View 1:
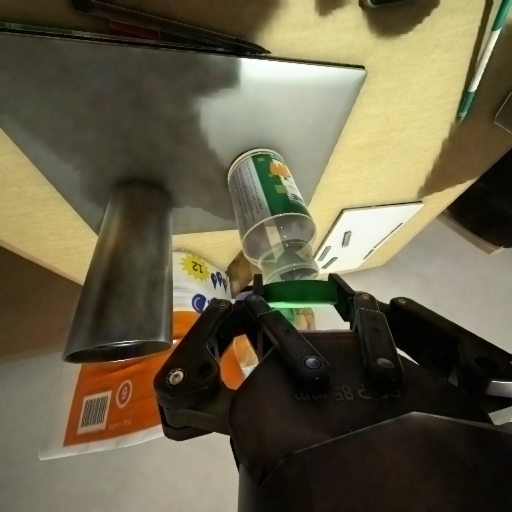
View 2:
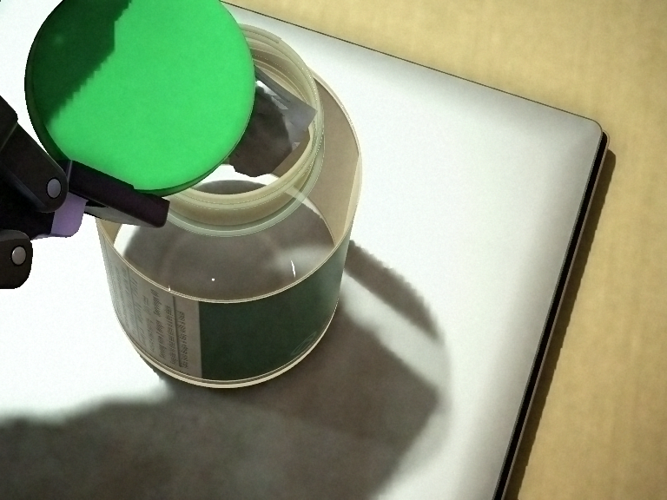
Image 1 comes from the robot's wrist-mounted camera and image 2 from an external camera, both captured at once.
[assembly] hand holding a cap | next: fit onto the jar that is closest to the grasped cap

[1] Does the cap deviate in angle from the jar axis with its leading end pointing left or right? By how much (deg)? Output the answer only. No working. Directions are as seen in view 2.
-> 9° left
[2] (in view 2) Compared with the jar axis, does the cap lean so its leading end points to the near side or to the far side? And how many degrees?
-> 14° to the far side
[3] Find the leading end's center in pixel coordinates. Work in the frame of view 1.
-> (297, 287)
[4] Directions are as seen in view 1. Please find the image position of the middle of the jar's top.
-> (292, 281)
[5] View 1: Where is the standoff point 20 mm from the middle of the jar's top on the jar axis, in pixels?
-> (299, 301)
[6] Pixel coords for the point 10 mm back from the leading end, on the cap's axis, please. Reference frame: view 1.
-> (298, 300)
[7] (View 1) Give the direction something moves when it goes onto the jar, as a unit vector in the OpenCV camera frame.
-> [-0.21, -0.83, 0.51]
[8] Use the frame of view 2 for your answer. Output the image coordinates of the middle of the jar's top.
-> (225, 109)
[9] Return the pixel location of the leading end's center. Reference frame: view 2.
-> (138, 87)
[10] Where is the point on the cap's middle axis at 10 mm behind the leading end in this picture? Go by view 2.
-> (143, 81)
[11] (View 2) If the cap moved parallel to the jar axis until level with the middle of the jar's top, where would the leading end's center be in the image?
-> (140, 108)
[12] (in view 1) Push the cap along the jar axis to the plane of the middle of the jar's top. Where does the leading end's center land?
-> (291, 271)
